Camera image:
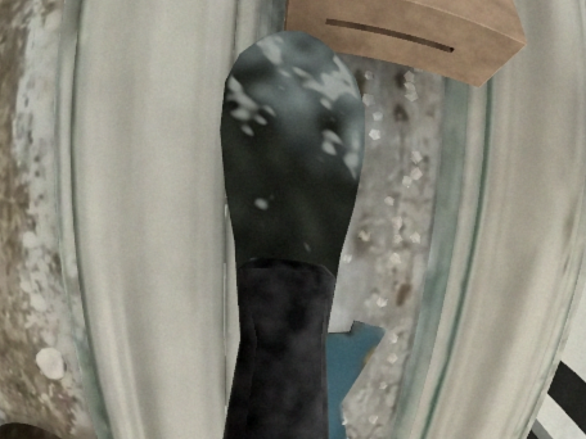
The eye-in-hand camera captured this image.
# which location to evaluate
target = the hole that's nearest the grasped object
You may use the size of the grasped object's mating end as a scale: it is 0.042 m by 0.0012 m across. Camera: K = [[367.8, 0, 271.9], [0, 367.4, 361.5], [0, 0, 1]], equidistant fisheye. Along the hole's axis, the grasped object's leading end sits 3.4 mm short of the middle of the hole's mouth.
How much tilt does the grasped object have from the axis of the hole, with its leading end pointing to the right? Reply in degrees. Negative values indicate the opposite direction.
0
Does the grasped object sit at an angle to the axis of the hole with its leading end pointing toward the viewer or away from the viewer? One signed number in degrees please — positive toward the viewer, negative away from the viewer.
-3
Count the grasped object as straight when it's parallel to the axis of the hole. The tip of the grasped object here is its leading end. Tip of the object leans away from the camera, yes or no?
Yes
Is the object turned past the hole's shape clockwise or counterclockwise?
clockwise
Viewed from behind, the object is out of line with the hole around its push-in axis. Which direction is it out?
Clockwise
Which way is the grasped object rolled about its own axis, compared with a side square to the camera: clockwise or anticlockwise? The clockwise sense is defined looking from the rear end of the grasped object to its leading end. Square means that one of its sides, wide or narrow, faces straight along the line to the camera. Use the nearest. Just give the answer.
Clockwise
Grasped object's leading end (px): (301, 31)
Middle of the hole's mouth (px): (392, 33)
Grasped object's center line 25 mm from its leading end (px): (298, 85)
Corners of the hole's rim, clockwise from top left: (326, 18), (455, 48), (451, 53), (325, 24)
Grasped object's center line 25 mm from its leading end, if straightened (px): (298, 88)
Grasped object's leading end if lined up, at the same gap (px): (393, 40)
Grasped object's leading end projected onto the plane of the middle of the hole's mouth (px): (301, 25)
